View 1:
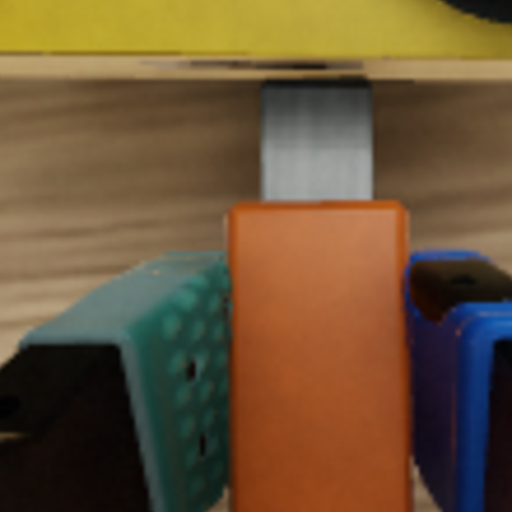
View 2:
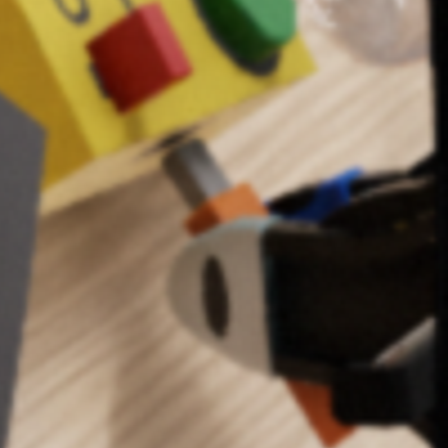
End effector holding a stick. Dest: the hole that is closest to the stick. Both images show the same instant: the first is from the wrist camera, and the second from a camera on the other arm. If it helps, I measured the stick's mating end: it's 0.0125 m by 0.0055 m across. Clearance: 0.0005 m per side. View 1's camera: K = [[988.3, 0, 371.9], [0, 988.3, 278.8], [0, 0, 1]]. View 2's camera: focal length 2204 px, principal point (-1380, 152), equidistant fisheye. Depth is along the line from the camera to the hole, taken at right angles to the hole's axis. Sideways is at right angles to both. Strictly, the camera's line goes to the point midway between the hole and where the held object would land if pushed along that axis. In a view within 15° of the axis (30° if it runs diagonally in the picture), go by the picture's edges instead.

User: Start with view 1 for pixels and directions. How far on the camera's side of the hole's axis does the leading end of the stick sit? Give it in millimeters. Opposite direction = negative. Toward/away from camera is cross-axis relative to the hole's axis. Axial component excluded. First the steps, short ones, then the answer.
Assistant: View 1: leading end at (317, 80), hole at (254, 65)
View 2: leading end at (177, 147), hole at (171, 140)
Let g be the gap along the axis, d the offset away from view 1's camera, and s the offset to the right in view 1
s ≈ 7.0 mm
In view 1 it looks 1.5 mm out along the axis: 1.0 g + 0.06 d = 1.5
In view 2 it looks 0.7 mm across the axis (right is positive): -0.9 d + 0.44 s = 0.7
Solving: g = 1.3 mm, d = 2.6 mm
Final answer: -2.6
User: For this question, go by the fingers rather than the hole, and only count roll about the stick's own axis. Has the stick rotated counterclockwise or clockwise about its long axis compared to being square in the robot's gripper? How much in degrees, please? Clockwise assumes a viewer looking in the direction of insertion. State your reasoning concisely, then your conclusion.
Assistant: Across its leading end, its midline runs from (262, 80) to (372, 79)
Square in the fingers, that would run from (262, 80) to (372, 79)
So it's rolled about 0°
Final answer: 0°
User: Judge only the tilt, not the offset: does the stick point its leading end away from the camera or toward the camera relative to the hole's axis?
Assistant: away
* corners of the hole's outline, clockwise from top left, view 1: (180, 62), (319, 63), (322, 67), (193, 66)
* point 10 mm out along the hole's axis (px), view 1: (255, 157)
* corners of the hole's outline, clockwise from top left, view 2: (142, 155), (167, 139), (199, 126), (174, 142)
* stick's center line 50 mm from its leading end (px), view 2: (305, 341)
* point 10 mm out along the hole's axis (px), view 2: (191, 183)
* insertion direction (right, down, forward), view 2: [-0.30, -0.88, 0.36]
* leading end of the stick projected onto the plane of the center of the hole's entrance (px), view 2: (175, 141)
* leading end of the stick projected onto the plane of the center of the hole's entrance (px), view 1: (317, 67)
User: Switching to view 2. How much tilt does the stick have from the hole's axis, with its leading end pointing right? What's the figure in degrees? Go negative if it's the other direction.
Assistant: -9
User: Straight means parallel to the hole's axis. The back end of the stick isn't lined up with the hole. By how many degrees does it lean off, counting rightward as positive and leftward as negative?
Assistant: +9°
